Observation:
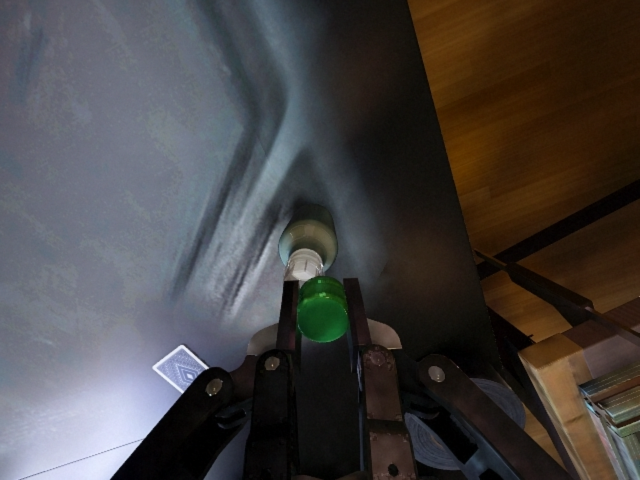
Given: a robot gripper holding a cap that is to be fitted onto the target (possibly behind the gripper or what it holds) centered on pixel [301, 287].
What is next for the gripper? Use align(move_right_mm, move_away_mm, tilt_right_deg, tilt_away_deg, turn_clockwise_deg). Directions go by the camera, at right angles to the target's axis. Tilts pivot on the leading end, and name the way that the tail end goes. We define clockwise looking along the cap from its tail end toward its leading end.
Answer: align(-11.7, -1.4, 0, 0, 0)
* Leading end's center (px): (322, 297)
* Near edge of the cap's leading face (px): (324, 275)
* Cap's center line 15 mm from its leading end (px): (322, 314)
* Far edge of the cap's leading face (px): (320, 319)
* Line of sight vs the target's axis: 27°
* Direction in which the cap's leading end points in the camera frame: [0.01, -0.27, 0.96]
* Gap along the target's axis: 6.9 mm
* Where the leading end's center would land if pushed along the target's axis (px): (322, 291)
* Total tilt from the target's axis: 0°
